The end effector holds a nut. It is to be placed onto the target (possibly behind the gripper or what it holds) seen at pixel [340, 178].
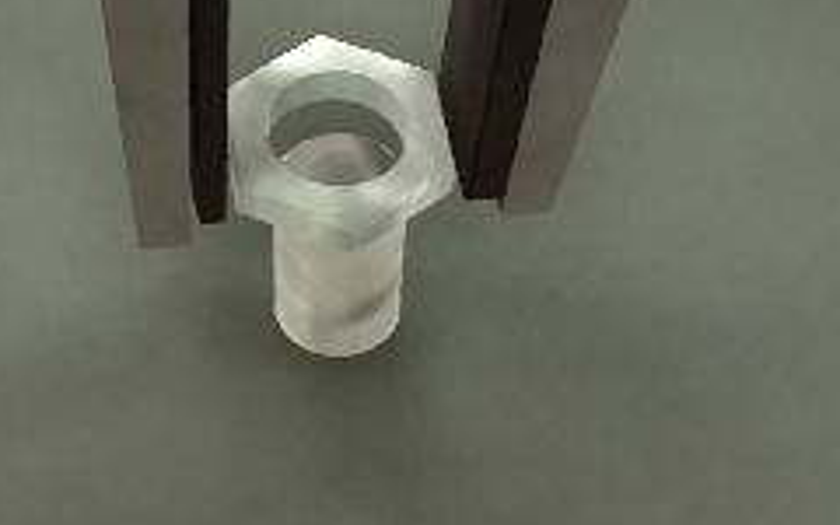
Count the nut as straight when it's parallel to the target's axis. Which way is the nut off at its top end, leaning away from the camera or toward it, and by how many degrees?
Toward the camera, 4°
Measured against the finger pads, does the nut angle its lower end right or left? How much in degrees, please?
right, 1°
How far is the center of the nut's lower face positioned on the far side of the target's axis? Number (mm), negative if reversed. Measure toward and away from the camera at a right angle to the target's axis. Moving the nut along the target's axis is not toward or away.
+0.9
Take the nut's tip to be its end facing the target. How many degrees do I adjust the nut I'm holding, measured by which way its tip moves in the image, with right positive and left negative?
3°
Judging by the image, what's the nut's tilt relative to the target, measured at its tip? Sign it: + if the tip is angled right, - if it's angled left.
-3°
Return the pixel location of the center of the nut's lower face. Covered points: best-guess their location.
[334, 154]
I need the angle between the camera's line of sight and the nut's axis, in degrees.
37°
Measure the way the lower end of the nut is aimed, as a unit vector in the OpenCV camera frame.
[-0.02, 0.51, 0.86]
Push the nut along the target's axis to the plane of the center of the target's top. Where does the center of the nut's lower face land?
[334, 170]
